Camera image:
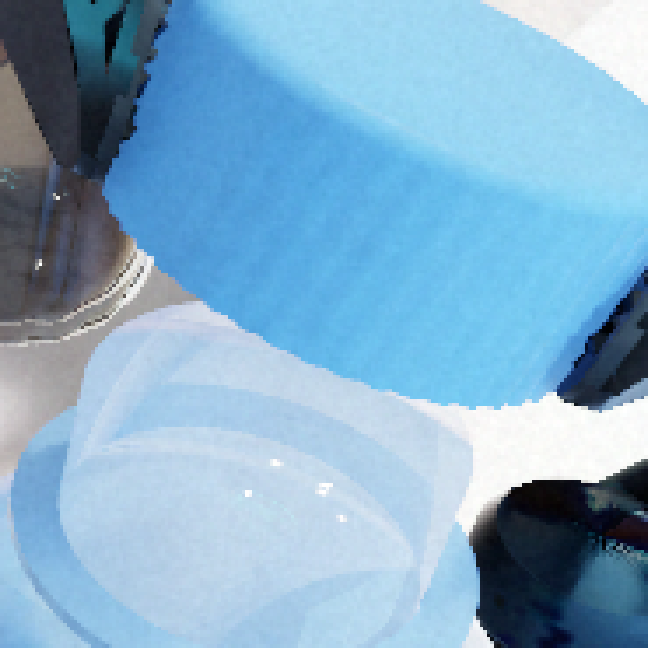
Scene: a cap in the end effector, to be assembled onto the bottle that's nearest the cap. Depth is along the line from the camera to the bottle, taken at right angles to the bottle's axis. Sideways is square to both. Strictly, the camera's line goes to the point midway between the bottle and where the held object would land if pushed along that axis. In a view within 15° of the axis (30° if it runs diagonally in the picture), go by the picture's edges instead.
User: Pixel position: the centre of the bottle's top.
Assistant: [274, 414]
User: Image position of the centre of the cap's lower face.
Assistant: [329, 252]
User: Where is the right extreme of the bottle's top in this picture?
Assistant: [475, 472]
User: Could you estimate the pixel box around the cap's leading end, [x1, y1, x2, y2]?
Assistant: [97, 122, 568, 410]
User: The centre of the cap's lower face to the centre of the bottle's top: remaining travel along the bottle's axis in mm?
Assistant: 13 mm
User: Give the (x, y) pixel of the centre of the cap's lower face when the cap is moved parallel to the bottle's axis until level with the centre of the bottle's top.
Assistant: [279, 412]
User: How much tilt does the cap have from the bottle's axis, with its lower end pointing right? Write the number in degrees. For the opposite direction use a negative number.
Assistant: -11
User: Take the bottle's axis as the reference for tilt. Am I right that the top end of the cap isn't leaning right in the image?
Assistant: No
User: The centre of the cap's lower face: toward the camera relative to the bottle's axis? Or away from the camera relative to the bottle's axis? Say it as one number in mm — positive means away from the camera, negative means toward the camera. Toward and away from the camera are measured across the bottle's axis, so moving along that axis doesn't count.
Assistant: 0
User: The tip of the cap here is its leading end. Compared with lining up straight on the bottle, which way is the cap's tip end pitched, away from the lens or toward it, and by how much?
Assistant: Toward the lens, 8°
